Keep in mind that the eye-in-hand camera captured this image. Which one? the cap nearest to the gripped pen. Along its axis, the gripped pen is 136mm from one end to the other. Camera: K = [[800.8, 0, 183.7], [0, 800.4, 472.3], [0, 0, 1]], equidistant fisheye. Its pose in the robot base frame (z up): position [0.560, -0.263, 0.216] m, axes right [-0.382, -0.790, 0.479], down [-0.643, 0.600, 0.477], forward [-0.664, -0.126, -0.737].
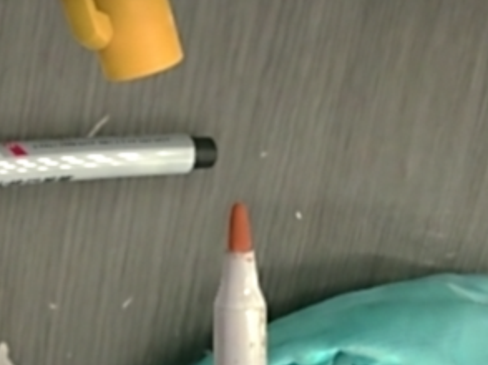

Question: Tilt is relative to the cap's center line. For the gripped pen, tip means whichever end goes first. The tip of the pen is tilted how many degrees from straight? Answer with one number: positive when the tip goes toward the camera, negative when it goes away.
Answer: -15°
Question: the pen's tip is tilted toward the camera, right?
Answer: no
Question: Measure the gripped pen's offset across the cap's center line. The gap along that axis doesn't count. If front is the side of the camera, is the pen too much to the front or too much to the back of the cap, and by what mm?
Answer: Too much to the back, 3 mm.
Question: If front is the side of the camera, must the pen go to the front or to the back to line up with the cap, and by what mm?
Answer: To the front, 3 mm.
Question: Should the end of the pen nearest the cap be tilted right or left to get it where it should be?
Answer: left
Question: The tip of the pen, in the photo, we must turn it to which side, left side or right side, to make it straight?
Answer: left
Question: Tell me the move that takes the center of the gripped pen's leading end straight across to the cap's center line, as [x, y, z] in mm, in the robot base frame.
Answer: [1.2, 8.2, -0.6]
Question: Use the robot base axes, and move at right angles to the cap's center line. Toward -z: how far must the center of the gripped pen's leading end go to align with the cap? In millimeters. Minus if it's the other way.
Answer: 1
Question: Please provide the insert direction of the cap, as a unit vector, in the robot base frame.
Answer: [0.99, -0.15, 0.02]
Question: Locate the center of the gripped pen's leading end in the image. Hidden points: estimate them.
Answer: [238, 202]
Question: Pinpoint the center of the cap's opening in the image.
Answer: [144, 67]
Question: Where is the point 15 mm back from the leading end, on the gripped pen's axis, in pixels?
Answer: [239, 297]
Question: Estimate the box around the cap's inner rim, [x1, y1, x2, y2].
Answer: [112, 57, 176, 79]
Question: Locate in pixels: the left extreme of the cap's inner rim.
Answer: [111, 77]
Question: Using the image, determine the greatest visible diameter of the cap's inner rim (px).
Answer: 67
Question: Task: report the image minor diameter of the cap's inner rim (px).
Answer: 13
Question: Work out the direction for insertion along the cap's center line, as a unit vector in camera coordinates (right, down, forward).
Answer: [-0.25, -0.72, -0.65]
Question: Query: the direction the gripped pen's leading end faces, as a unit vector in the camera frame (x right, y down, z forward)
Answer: [-0.03, -0.89, -0.45]
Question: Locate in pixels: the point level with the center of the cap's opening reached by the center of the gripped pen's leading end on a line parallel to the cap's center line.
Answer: [197, 49]
